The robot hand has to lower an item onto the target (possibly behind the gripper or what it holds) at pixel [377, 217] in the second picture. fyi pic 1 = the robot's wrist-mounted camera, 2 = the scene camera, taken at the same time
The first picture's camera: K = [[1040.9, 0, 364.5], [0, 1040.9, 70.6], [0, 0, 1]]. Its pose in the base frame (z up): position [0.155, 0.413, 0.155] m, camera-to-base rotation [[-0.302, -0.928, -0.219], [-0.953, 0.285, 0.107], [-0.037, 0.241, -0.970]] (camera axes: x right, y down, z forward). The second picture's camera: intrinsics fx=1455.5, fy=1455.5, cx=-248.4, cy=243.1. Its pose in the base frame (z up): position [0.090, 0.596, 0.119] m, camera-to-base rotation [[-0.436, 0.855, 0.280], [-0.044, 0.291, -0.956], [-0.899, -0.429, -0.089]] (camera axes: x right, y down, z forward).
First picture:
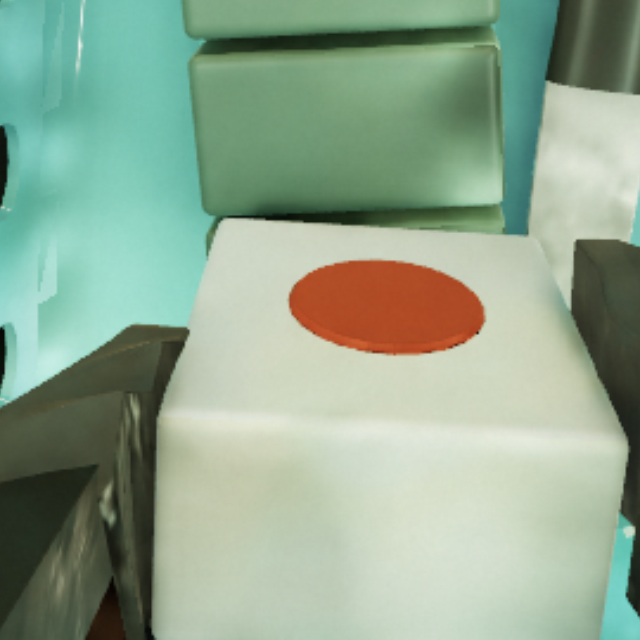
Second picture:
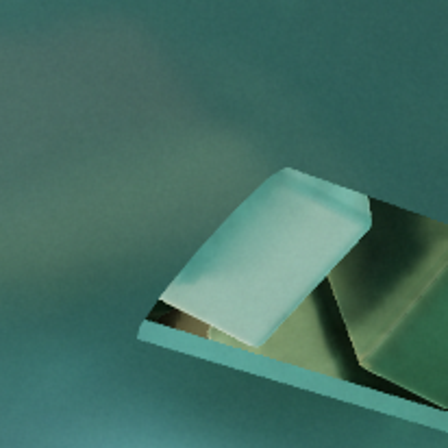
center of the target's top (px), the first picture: [358, 305]
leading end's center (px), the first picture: [373, 308]
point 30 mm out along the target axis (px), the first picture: [344, 457]
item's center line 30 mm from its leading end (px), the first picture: [381, 473]
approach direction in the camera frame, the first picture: [0.04, -0.24, 0.97]
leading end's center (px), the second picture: [306, 202]
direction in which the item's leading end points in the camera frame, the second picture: [0.89, 0.45, 0.04]
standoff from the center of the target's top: 6.7 mm
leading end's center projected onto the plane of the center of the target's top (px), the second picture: [357, 227]
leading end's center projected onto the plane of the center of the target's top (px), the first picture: [374, 282]
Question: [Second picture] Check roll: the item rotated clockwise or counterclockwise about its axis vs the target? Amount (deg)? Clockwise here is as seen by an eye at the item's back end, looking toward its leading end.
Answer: clockwise, 7°
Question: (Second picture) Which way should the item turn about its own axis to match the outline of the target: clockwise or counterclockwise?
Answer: counterclockwise
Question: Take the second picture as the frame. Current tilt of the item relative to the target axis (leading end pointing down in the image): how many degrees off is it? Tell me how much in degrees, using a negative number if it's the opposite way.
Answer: 1
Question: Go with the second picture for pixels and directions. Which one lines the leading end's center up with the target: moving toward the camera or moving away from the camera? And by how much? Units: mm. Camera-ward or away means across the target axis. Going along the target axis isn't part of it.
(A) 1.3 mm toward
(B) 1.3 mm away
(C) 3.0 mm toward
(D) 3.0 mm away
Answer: C
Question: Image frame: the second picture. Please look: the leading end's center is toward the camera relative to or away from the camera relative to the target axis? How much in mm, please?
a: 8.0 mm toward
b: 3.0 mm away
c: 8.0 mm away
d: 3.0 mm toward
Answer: b
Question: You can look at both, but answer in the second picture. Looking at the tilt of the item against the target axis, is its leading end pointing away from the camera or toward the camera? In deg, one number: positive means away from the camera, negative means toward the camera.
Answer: -3
